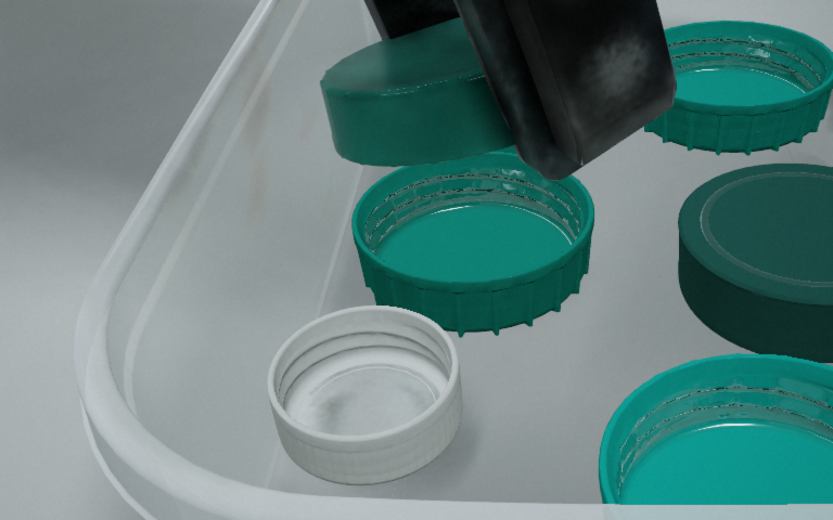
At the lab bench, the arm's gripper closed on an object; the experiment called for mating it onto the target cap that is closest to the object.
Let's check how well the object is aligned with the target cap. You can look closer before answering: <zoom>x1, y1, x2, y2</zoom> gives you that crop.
<zoom>300, 0, 740, 440</zoom>
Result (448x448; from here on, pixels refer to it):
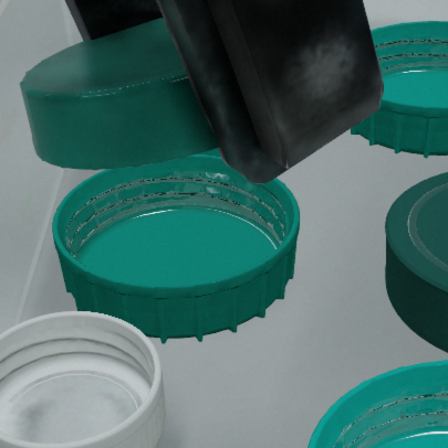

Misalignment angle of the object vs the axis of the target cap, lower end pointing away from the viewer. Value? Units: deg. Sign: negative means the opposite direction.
-11

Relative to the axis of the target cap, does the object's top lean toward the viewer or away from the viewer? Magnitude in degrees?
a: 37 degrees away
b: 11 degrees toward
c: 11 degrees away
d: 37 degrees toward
c

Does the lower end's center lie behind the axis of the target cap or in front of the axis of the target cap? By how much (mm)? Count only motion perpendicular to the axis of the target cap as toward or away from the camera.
8 mm in front

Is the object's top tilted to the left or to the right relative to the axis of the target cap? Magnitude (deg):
8 degrees left

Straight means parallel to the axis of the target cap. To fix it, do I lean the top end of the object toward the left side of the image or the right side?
Right side

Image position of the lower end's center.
(172, 114)

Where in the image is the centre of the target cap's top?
(174, 213)

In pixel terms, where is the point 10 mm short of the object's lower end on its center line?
(157, 48)

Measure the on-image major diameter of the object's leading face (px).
286

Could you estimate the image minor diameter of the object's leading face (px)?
80

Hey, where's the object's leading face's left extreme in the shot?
(35, 145)

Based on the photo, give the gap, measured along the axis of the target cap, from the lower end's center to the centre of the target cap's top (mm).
22

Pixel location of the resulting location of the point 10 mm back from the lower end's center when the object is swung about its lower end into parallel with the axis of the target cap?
(168, 51)

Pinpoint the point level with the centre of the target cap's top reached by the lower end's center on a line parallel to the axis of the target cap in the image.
(181, 239)
